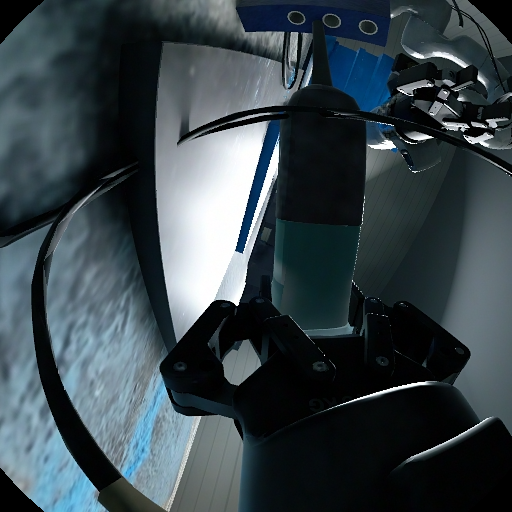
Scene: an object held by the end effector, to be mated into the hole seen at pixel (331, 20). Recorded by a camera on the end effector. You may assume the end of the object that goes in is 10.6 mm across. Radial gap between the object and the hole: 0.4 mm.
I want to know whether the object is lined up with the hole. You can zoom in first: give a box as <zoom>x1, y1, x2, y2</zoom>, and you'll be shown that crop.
<zoom>270, 0, 370, 100</zoom>
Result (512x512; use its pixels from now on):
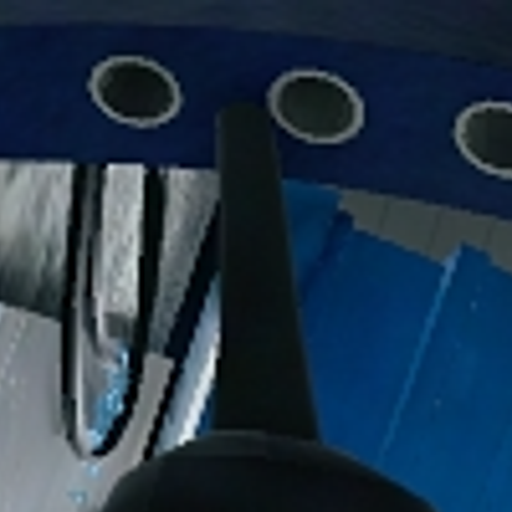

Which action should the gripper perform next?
Swing the object's back end 17° left and 15° towards the camera, pivoting on its leading end. Shift the object 8.4 mm right and 3.6 mm towards the camera. Then guide it straight in.
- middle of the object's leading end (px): [244, 118]
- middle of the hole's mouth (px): [316, 107]
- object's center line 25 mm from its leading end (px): [255, 241]
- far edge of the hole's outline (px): [304, 133]
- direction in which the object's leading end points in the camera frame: [0.03, -0.96, -0.27]
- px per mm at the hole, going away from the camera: 5.2
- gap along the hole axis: 5.6 mm
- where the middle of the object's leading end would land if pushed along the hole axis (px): [251, 102]
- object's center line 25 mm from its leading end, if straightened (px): [209, 197]
